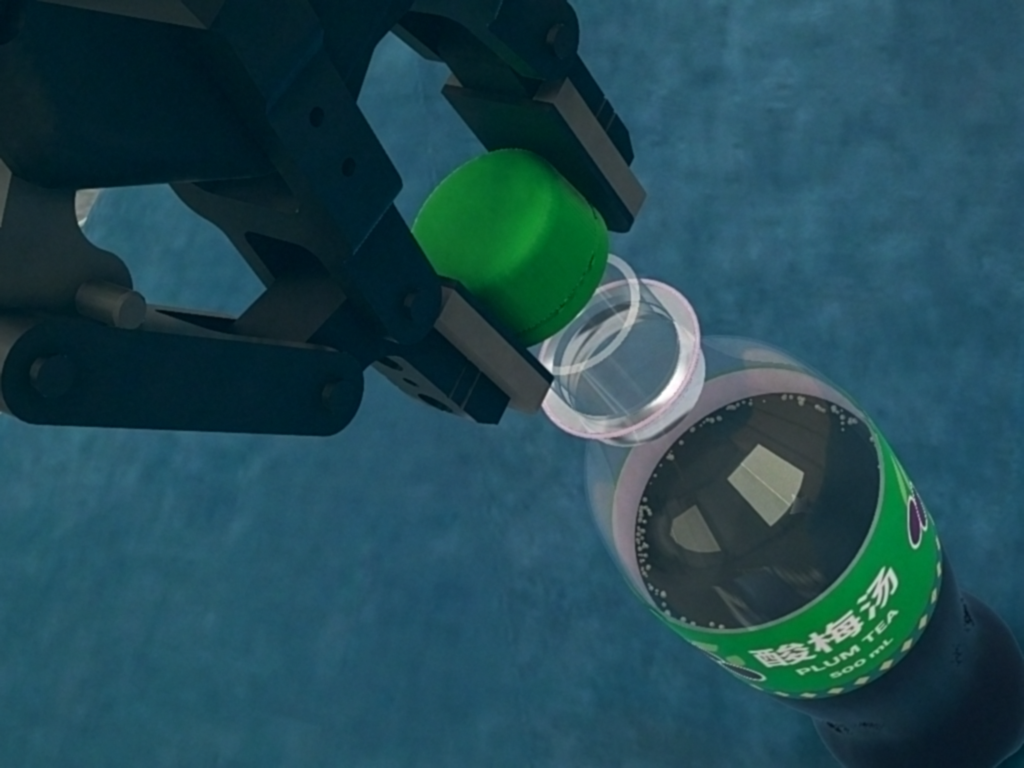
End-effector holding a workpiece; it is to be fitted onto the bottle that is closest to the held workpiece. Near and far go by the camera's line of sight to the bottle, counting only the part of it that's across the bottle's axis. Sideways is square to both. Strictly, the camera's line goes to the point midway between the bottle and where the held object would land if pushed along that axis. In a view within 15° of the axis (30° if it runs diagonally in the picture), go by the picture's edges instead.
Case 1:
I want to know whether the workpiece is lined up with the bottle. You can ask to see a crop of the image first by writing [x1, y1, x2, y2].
[410, 120, 680, 390]
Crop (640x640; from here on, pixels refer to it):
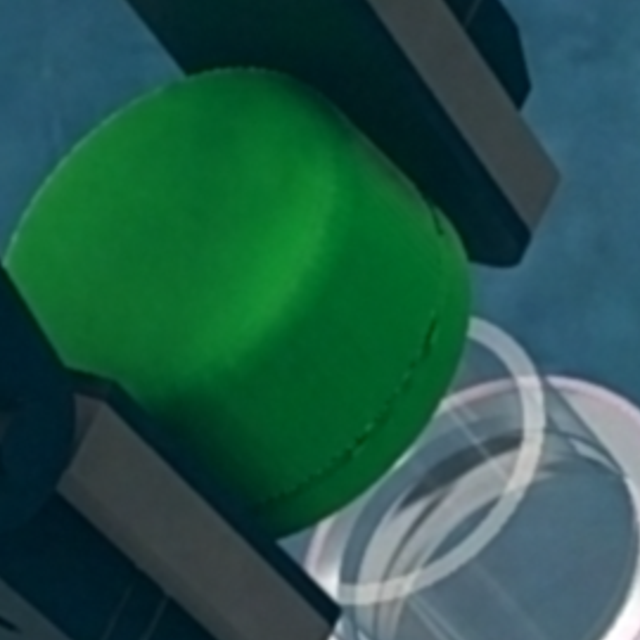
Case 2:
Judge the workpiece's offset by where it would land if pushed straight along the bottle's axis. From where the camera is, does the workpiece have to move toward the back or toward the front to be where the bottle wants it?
front
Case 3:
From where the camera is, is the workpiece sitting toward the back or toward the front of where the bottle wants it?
back
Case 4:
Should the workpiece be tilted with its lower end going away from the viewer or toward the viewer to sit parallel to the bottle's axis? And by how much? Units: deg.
Away, 4°
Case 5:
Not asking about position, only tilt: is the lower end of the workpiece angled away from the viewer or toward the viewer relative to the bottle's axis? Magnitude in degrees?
Toward, 4°
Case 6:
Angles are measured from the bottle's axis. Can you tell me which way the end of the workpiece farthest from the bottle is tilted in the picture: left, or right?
Left
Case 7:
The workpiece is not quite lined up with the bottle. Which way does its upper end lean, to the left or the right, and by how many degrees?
To the left, 3°
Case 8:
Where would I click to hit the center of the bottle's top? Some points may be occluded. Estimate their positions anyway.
(390, 454)
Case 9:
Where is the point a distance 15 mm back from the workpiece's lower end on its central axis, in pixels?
(171, 251)
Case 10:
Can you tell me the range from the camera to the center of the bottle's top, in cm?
26.6 cm
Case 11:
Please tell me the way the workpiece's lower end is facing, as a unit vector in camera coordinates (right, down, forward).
[0.54, 0.46, 0.70]
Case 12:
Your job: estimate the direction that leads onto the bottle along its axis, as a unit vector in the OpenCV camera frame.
[0.48, 0.46, 0.75]
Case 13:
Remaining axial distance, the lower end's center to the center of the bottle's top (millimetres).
12.3 mm
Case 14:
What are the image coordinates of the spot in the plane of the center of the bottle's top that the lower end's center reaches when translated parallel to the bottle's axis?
(366, 448)
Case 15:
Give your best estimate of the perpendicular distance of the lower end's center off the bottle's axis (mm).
2.4 mm
